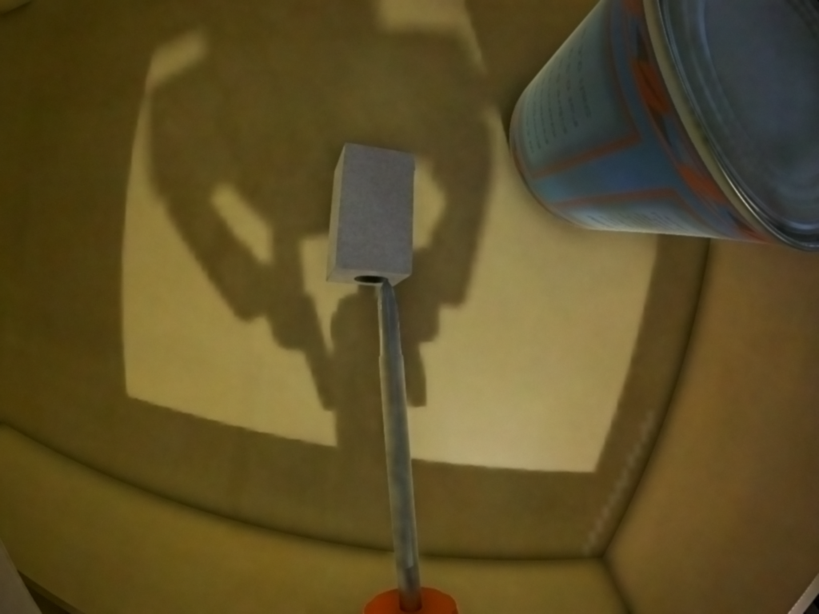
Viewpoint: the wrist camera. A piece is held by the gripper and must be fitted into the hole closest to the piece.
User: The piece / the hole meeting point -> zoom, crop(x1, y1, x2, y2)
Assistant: crop(320, 260, 450, 390)
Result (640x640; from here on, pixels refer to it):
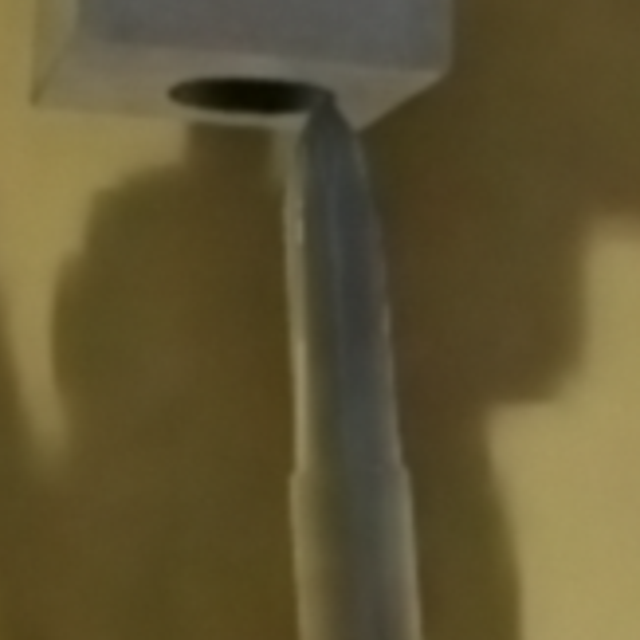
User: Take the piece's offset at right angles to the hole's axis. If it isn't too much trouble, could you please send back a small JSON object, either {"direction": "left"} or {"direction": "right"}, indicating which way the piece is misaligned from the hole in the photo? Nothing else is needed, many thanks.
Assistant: {"direction": "right"}
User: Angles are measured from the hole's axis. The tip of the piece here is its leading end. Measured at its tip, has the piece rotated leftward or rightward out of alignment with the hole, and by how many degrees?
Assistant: Leftward, 5°
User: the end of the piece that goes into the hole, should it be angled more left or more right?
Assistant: right
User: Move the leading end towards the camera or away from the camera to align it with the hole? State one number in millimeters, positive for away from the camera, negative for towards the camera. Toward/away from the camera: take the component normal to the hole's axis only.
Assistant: -0.3
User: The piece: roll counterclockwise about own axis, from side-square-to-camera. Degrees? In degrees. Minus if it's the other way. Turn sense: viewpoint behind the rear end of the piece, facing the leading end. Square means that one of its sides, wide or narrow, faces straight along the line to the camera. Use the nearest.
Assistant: -18
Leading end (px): (324, 103)
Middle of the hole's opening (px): (251, 96)
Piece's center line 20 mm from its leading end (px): (346, 445)
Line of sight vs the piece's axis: 76°
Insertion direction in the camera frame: [0.02, -0.99, 0.15]
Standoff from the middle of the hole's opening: 0.2 mm
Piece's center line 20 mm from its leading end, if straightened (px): (314, 446)
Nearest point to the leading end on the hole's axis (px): (251, 100)
